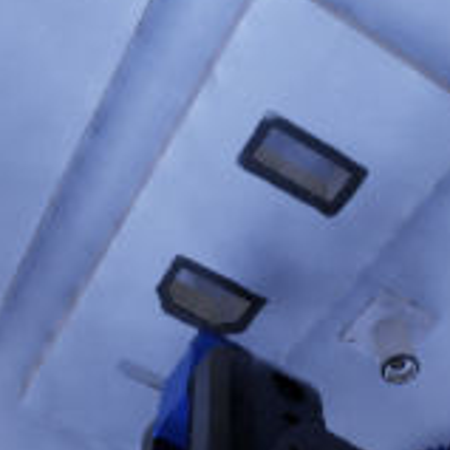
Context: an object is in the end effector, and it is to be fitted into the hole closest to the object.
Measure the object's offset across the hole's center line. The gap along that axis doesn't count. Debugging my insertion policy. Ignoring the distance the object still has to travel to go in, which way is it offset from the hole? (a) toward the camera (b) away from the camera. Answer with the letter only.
b

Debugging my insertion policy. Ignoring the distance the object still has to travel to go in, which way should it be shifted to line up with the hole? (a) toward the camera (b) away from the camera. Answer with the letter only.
a

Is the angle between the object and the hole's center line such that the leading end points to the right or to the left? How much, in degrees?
right, 4 deg

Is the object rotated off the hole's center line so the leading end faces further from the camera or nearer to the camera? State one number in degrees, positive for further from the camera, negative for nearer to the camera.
3

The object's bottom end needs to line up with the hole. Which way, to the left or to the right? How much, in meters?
left, 0.0045 m

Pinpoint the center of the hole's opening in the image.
(206, 301)

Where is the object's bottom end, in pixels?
(226, 356)

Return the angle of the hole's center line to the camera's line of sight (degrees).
34 deg

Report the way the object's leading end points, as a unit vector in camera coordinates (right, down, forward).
[0.14, -0.61, 0.78]

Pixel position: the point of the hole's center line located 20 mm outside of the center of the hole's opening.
(205, 354)

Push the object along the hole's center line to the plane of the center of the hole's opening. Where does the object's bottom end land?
(225, 313)
